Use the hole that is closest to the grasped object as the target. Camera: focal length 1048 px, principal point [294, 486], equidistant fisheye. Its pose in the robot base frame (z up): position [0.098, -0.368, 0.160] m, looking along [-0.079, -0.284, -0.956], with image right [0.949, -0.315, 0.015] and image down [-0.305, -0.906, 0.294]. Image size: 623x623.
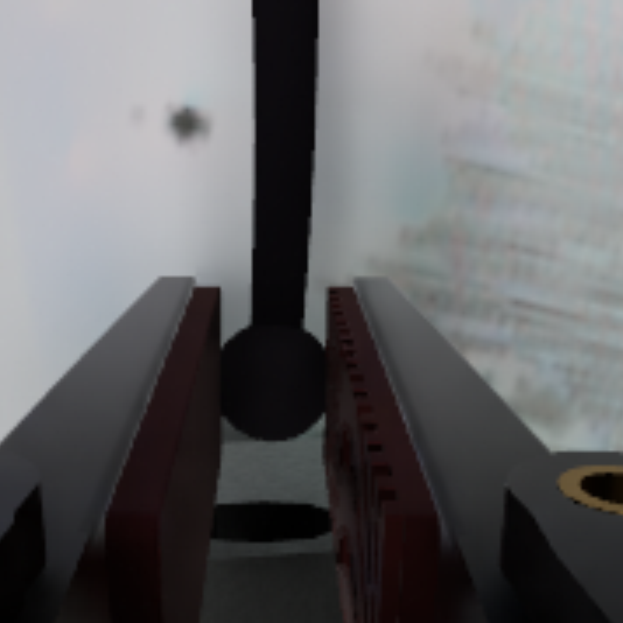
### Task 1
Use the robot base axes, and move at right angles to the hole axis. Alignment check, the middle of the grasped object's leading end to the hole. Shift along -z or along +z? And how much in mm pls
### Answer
+z, 2 mm
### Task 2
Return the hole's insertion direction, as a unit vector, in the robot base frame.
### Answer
[-0.31, -0.95, 0.00]
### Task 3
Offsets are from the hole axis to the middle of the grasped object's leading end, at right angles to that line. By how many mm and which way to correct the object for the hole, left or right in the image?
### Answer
1 mm left
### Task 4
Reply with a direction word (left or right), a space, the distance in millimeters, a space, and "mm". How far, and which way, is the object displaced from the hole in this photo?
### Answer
right 1 mm
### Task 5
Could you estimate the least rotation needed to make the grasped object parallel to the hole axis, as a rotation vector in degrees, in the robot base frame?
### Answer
[-1, 0, 1]
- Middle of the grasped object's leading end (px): [273, 441]
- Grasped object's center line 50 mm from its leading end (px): [274, 15]
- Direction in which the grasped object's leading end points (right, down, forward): [-0.01, 0.95, 0.31]
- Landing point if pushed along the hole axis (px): [274, 516]
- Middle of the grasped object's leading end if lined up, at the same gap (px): [260, 445]
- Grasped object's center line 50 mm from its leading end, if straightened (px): [267, 16]
